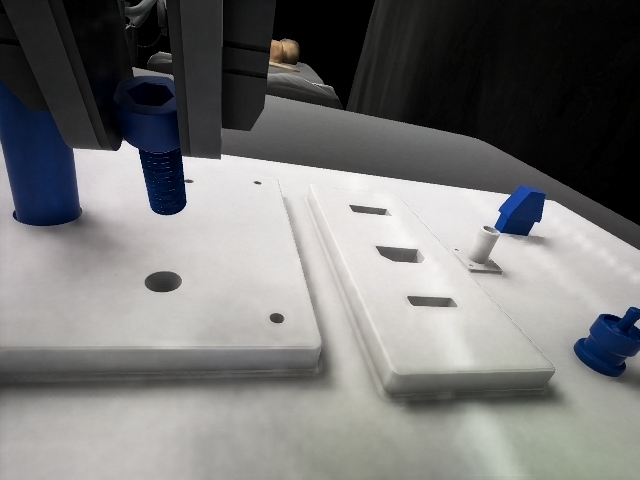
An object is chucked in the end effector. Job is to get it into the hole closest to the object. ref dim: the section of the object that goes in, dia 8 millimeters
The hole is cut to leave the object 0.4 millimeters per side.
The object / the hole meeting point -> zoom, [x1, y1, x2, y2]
[20, 50, 340, 370]
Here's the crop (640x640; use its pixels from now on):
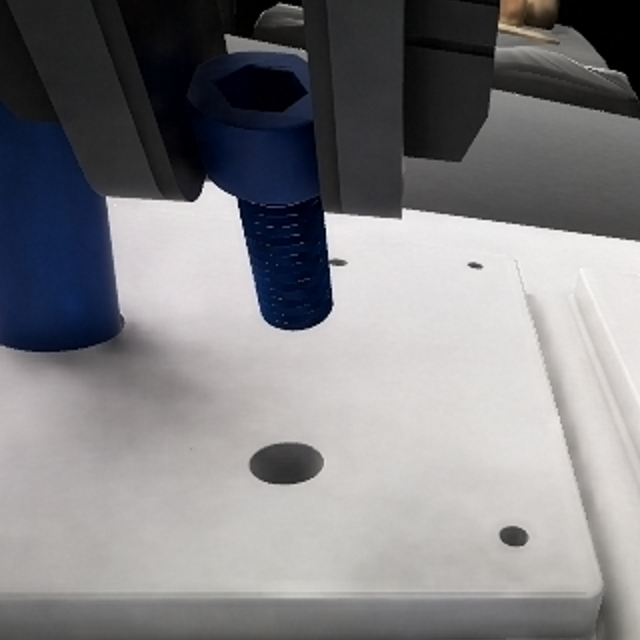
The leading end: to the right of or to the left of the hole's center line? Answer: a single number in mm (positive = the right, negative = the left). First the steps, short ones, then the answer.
Leading end at [297, 306], hole at [287, 462]
Gap along the axis ≈ 23.0 mm
Pushed straight in, it lands at [295, 462]
Its miss has a component of 8.0 px to the right
Scale that way ≈ 8.2 px/mm
Offset = 8.0 / 8.2 = 1.0 mm
Final answer: 1.0
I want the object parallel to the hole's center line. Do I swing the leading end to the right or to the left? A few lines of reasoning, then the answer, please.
Leading end at [297, 306]
20 mm back along its center line: [275, 165]
If it were straight, that would be at [299, 134]
The difference has a component of 23.2 px to the left
At about 10.91 px/mm, that's 23.2 / 10.91 = 2.1 mm
Its rear end leans asin(2.1 / 20) = 6° that way, so its leading end points to the right
Final answer: left
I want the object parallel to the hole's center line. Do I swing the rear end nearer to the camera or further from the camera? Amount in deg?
further, 21°
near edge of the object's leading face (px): [298, 332]
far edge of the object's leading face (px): [295, 281]
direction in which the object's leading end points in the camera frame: [-0.21, 0.60, 0.77]
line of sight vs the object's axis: 43°
